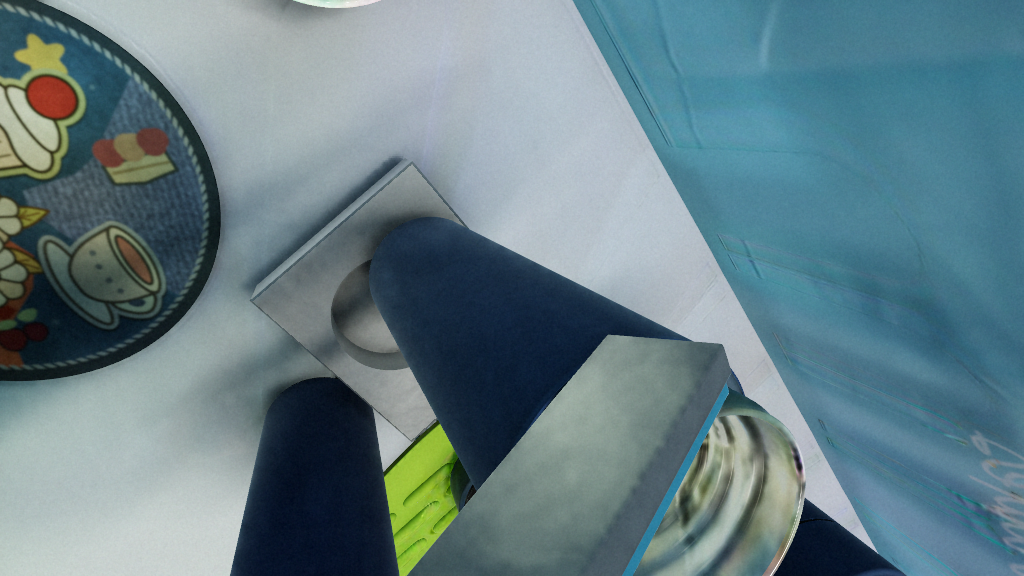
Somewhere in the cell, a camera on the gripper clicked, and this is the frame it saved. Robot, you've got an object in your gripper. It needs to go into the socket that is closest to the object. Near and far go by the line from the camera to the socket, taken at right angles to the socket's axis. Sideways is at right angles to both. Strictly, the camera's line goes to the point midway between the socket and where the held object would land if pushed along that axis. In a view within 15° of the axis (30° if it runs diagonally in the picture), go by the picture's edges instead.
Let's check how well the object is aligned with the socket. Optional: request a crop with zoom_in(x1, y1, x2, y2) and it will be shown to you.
zoom_in(200, 100, 570, 470)
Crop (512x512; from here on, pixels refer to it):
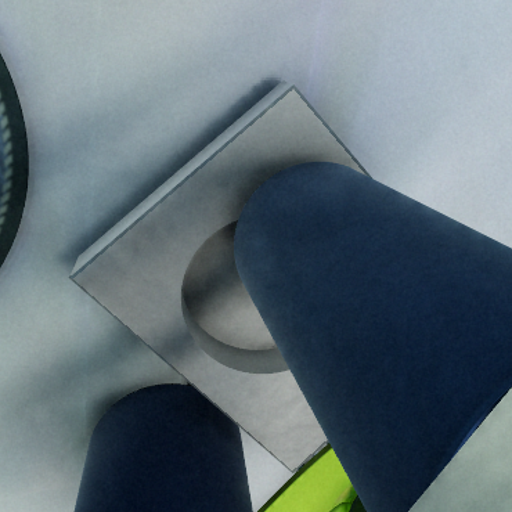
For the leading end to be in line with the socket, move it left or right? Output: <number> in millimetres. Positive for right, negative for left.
-25.7
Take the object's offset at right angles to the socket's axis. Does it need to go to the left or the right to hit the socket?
left
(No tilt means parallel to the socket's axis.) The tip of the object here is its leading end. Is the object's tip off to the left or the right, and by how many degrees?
The left, 4°
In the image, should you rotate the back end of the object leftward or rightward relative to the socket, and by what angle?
Leftward, 4°
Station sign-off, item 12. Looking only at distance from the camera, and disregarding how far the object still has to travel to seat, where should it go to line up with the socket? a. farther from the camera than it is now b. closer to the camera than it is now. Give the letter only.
a
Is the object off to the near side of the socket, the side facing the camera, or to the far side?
near
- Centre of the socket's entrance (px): [269, 296]
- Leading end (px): [317, 242]
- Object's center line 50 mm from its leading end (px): [354, 278]
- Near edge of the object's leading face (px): [281, 170]
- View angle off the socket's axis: 19 degrees
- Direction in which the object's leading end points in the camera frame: [-0.38, -0.25, 0.89]
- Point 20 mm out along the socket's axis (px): [275, 312]
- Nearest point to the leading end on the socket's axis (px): [271, 302]
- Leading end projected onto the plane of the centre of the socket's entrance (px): [313, 238]
